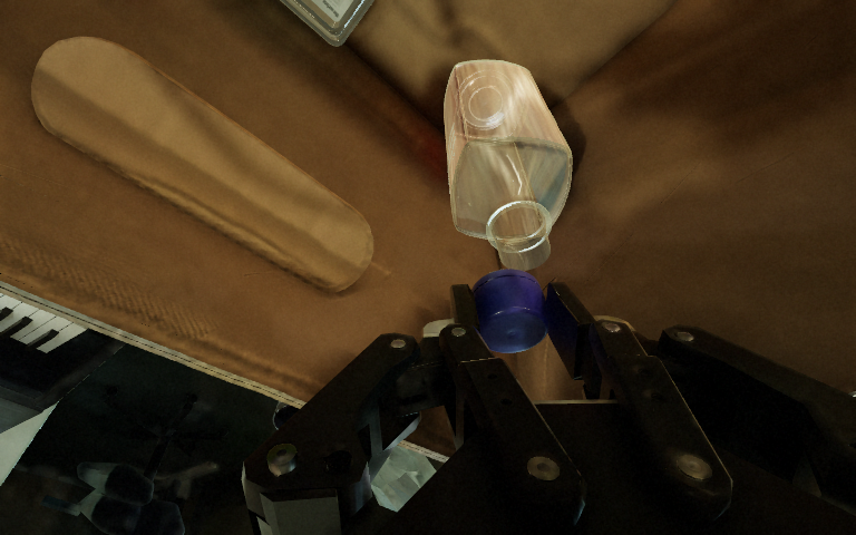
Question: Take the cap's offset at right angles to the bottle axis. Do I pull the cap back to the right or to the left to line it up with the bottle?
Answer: right
